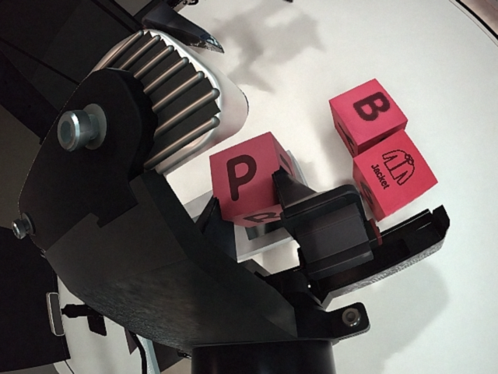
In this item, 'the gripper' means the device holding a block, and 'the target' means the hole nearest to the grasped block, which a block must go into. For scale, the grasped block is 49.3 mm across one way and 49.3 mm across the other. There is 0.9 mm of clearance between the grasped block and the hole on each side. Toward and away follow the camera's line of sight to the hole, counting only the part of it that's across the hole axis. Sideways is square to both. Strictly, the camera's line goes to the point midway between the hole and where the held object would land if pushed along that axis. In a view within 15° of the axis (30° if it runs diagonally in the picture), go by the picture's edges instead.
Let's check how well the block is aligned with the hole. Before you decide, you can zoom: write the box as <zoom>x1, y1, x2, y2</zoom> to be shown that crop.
<zoom>190, 90, 380, 280</zoom>
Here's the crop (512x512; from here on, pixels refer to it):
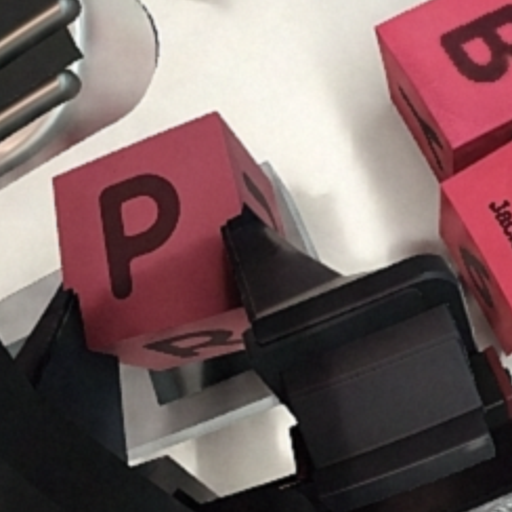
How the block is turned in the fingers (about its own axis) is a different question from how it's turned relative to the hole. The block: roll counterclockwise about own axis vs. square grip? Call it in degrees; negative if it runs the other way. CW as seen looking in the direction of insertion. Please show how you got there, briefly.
Across its leading end, its midline runs from (146,297) to (290,253)
Square in the fingers, that would run from (148,306) to (286,243)
So it's rolled about 8° clockwise
Final answer: -8
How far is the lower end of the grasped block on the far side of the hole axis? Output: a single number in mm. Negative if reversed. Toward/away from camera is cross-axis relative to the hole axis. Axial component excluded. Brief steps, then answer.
Leading end at (215,276), hole at (203,305)
Gap along the axis ≈ 8.9 mm
Pushed straight in, it lands at (225,282)
Its miss has a component of 7.8 px towards the camera
Scale that way ≈ 2.8 px/mm
Offset = 7.8 / 2.8 = 2.8 mm
Final answer: -2.8
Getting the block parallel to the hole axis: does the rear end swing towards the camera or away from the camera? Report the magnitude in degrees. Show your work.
Leading end at (215,276)
30 mm back along its center line: (176,251)
If it were straight, that would be at (176,251)
The difference has a component of 0.1 px away from the camera
At about 3.28 px/mm, that's 0.1 / 3.28 = 0.0 mm
Its rear end leans asin(0.0 / 30) = 0° that way
Final answer: 0°
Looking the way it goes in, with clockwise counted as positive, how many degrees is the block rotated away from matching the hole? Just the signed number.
+9
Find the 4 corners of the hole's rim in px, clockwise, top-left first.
(117,269), (245,205), (302,347), (159,406)
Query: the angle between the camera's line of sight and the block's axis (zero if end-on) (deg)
24
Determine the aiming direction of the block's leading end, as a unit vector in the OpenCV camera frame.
[0.43, 0.24, 0.87]
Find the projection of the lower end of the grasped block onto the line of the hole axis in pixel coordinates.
(192,300)
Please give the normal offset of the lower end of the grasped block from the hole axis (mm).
10.5
